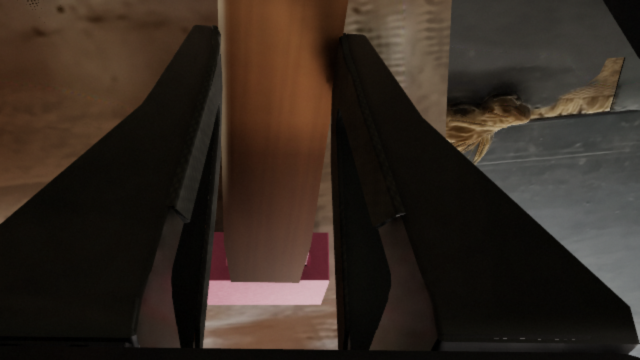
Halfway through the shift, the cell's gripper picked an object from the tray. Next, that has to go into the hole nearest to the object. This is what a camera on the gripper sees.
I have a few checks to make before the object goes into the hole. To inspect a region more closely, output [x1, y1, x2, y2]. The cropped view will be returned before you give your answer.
[90, 40, 410, 360]
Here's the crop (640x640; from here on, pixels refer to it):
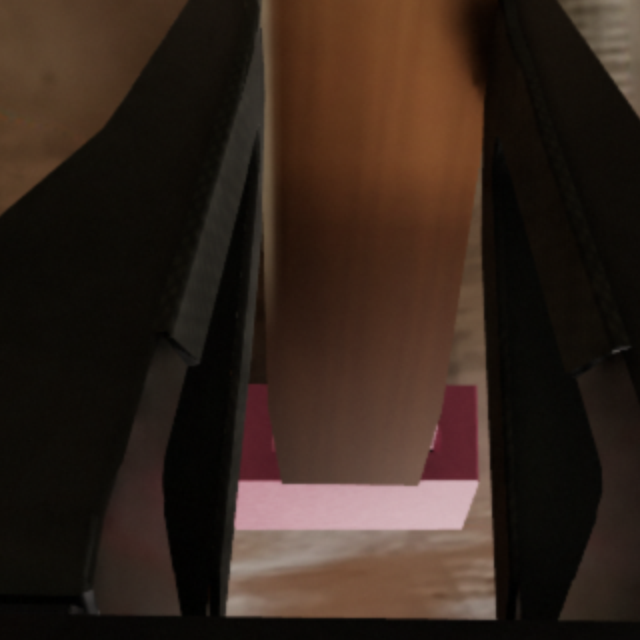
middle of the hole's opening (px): (357, 431)
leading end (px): (350, 480)
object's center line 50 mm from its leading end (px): (364, 259)
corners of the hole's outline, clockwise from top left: (273, 411), (440, 412), (441, 452), (271, 451)
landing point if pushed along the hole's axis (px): (351, 524)
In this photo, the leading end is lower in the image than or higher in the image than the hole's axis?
lower
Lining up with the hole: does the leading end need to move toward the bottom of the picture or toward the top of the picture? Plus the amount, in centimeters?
up, 1.6 cm
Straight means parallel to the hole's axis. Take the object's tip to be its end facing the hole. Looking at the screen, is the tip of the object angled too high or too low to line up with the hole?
Too low
